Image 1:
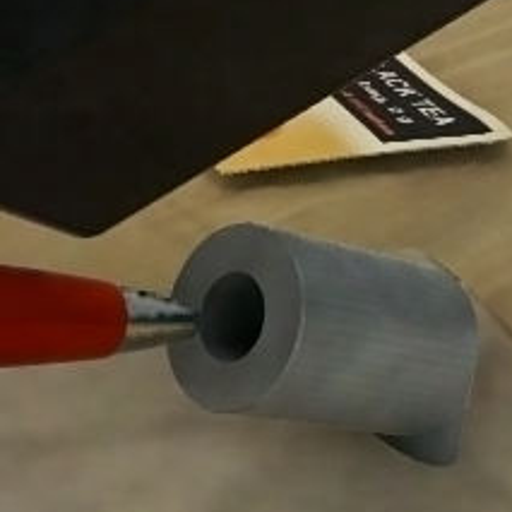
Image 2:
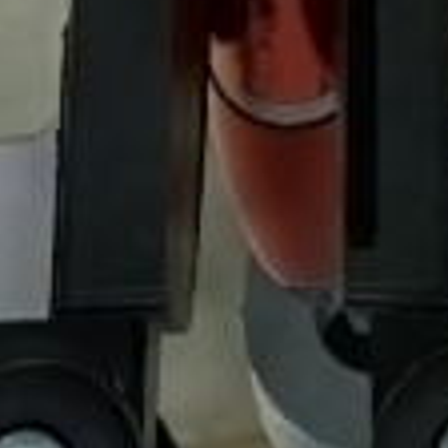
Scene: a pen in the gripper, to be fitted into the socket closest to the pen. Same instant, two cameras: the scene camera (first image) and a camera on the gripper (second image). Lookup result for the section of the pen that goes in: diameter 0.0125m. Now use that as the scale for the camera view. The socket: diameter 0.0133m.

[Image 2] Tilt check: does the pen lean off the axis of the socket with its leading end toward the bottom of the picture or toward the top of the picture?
Down
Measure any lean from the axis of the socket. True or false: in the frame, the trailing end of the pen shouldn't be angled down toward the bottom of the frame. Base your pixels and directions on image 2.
False
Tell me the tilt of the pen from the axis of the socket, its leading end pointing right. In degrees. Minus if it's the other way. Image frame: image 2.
1
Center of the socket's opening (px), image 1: [231, 316]
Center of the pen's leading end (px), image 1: [193, 322]
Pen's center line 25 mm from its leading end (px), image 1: [38, 317]
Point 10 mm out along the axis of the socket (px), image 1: [179, 307]
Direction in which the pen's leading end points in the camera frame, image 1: [0.60, 0.06, 0.80]
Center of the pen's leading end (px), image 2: [314, 285]
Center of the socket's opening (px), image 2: [378, 304]
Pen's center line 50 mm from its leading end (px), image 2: [292, 59]
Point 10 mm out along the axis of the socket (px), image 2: [379, 282]
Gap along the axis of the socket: 12.5 mm
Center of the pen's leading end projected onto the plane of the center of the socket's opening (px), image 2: [316, 313]
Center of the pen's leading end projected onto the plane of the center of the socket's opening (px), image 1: [258, 333]
